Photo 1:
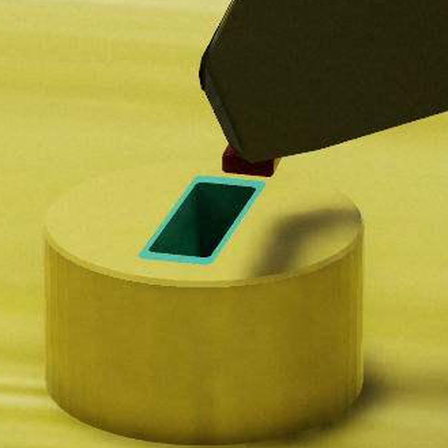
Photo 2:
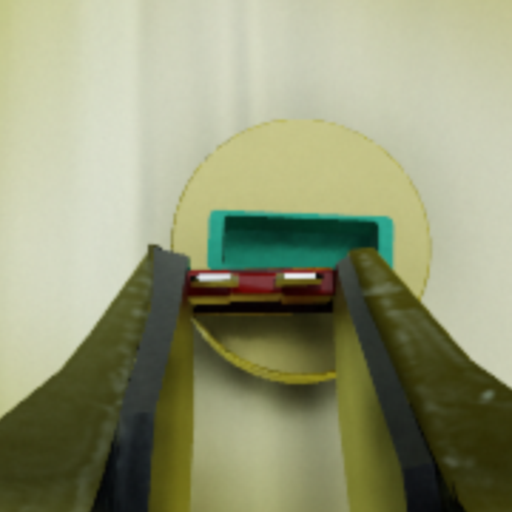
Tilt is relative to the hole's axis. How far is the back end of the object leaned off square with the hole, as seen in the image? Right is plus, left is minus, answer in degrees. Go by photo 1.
2°
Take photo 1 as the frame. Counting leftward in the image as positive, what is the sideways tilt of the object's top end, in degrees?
-2°
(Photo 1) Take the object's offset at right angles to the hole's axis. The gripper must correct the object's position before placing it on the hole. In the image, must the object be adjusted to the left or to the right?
To the left
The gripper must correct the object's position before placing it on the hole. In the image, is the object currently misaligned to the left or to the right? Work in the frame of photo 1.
To the right
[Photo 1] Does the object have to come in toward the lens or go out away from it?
out
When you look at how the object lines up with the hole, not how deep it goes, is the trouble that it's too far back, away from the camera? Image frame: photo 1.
No
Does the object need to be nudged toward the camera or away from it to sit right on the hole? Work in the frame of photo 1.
Away from it
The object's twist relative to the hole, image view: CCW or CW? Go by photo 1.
CCW
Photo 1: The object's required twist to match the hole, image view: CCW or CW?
CW
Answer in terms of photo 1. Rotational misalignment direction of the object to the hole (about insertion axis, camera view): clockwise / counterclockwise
counterclockwise
